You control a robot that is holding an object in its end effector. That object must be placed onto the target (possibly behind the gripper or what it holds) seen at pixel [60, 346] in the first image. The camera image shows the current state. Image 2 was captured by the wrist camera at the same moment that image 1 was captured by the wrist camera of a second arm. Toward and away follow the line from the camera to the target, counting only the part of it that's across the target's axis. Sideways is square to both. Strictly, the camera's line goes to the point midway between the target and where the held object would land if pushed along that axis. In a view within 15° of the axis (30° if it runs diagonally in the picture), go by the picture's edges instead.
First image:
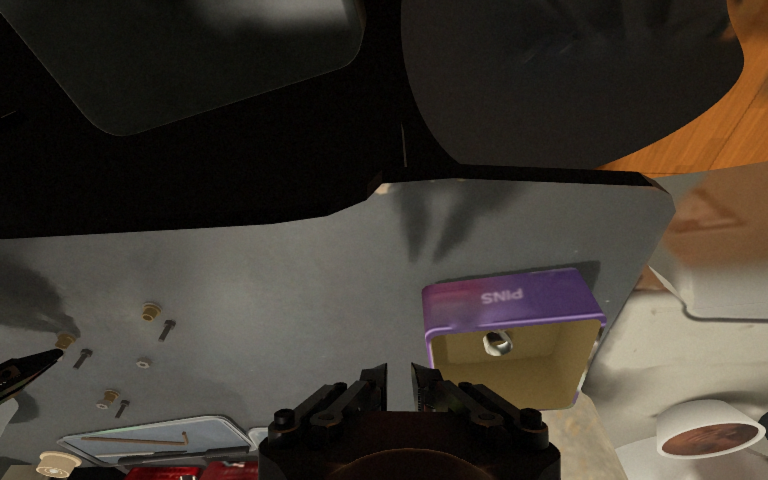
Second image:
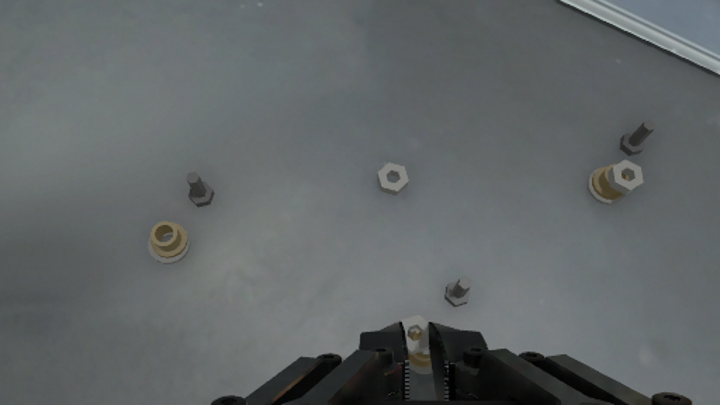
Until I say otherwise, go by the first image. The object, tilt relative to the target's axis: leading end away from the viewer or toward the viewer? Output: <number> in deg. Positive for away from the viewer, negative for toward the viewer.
3.7

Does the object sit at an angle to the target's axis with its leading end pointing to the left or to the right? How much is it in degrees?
3.3° left

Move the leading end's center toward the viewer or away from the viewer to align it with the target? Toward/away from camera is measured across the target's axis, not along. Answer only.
Away

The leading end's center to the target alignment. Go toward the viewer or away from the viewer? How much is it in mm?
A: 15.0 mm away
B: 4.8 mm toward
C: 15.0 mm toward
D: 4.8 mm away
D

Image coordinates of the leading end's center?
[58, 352]

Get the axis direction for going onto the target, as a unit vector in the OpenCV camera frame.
[0.00, -0.63, 0.77]

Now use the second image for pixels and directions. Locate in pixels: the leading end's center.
[414, 336]

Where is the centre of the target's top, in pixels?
[425, 344]

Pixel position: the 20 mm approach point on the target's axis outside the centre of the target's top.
[433, 334]

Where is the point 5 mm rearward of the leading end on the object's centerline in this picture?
[415, 332]

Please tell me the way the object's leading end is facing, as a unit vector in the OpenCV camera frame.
[0.03, 0.42, 0.91]

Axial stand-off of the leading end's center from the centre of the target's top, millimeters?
7.7 mm

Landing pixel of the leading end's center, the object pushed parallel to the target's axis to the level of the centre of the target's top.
[412, 340]

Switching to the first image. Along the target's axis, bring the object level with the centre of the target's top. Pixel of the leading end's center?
[64, 344]

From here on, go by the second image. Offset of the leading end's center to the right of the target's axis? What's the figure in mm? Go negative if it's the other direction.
-4.7

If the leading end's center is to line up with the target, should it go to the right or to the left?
Right
